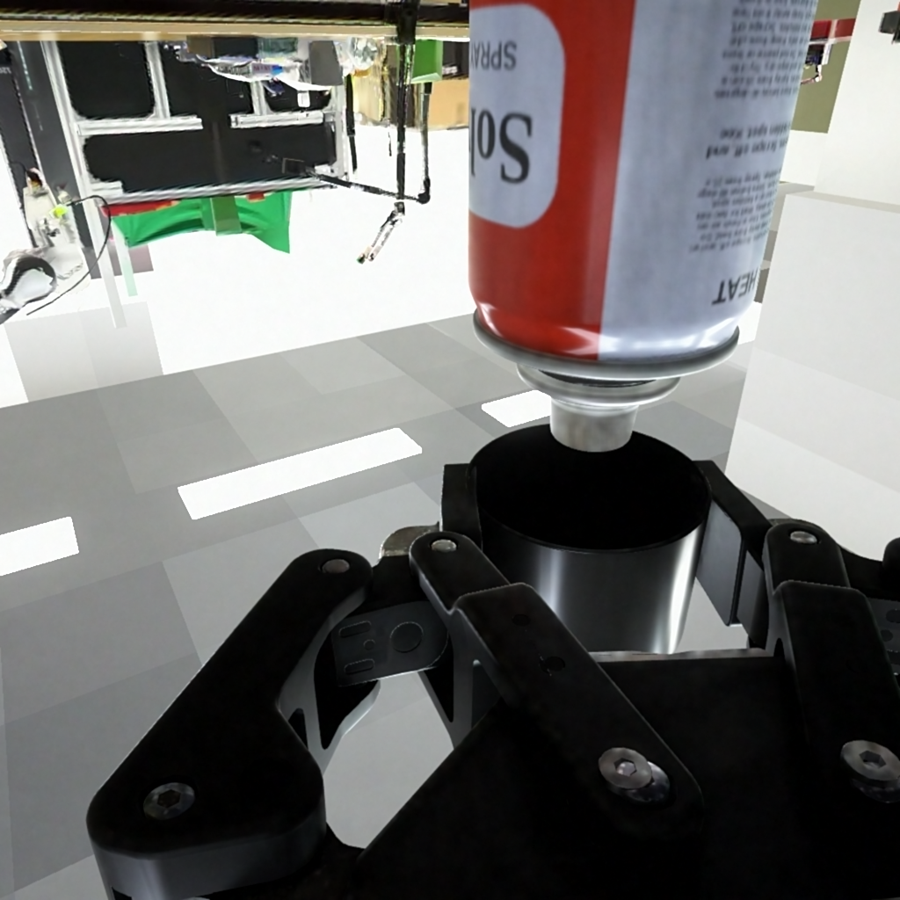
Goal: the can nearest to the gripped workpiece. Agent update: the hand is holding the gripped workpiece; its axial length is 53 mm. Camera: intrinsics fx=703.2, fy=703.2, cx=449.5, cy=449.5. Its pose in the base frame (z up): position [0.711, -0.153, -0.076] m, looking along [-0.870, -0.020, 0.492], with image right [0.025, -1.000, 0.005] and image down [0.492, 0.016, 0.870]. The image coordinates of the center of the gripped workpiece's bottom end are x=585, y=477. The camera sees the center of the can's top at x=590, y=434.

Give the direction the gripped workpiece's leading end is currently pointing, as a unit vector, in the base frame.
[0.01, 0.01, -1.00]

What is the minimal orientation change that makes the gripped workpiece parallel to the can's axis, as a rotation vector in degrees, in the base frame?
[-1, 0, 0]

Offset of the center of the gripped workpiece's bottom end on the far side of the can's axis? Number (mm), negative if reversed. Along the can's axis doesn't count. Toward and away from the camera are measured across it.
0

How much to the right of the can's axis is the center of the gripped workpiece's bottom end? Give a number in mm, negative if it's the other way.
0

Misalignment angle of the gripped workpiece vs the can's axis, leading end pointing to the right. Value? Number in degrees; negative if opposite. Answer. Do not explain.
-1

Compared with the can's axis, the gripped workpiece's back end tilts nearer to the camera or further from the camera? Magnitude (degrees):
0 deg

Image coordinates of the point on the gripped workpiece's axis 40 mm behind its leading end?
x=573, y=614

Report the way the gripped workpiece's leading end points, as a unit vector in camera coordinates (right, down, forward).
[-0.02, -0.87, -0.50]

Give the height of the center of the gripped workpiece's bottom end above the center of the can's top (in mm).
11 mm

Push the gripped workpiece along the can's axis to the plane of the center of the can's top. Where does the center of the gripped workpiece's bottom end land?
x=590, y=434

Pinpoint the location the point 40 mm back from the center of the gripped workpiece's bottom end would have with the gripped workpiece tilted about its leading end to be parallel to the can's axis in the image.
x=570, y=615
